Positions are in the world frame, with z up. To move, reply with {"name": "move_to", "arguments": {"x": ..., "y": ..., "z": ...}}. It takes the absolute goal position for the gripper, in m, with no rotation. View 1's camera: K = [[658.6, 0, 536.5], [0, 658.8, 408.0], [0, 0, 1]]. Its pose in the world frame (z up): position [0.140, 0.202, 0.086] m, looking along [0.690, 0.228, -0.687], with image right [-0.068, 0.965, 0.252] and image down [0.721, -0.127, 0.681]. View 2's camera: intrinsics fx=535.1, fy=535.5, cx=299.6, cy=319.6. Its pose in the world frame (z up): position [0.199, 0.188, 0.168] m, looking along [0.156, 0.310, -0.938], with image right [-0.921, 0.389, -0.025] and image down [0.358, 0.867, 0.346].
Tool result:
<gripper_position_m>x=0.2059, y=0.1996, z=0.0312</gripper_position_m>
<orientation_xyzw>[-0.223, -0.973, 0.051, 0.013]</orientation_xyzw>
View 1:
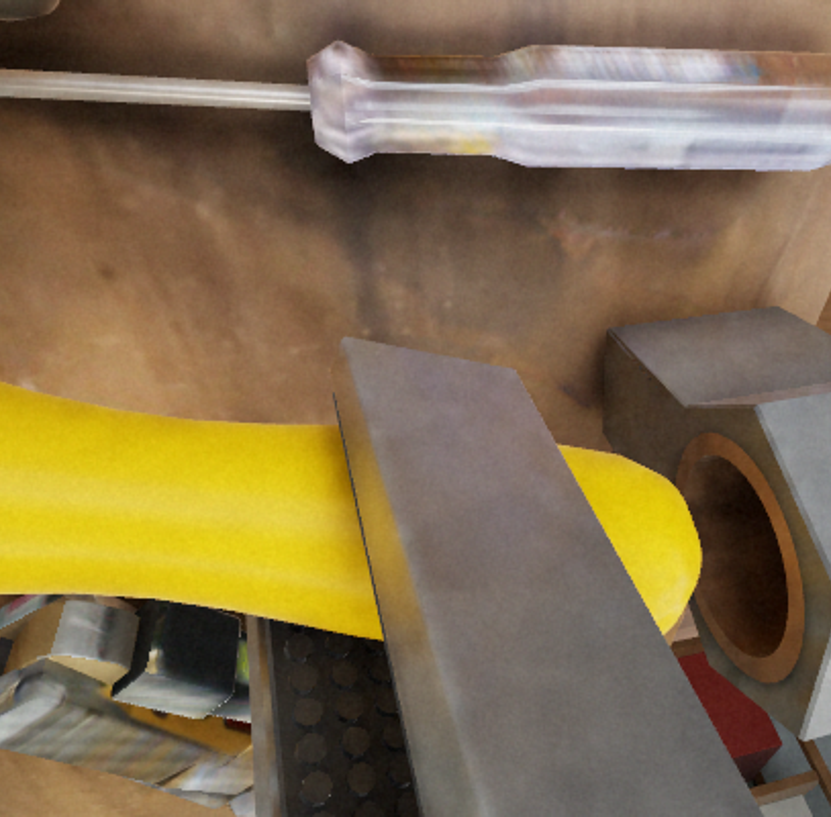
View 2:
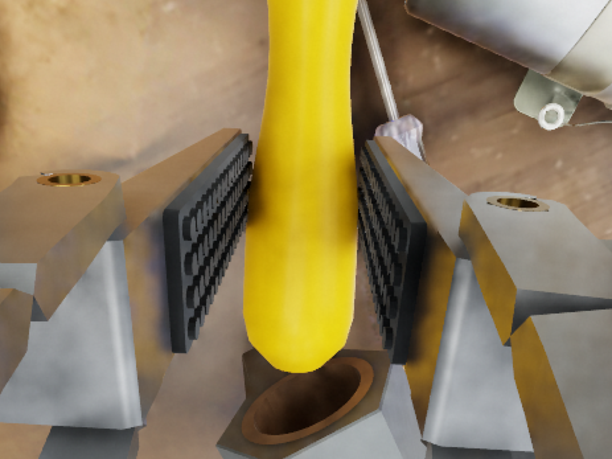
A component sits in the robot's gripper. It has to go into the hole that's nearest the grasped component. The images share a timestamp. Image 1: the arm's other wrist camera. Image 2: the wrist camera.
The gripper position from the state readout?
x=0.2059, y=0.1996, z=0.0312
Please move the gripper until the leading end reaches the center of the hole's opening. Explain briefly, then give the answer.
Now at x=0.2059, y=0.1996, z=0.0312
Move by x=0.0016, y=0.0107, z=0.0005
x: 0.2059 + 0.0016 = 0.2075
y: 0.1996 + 0.0107 = 0.2103
z: 0.0312 + 0.0005 = 0.0317
Answer: {"name": "move_to", "arguments": {"x": 0.2075, "y": 0.2103, "z": 0.0317}}
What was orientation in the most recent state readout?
[-0.223, -0.973, 0.051, 0.013]
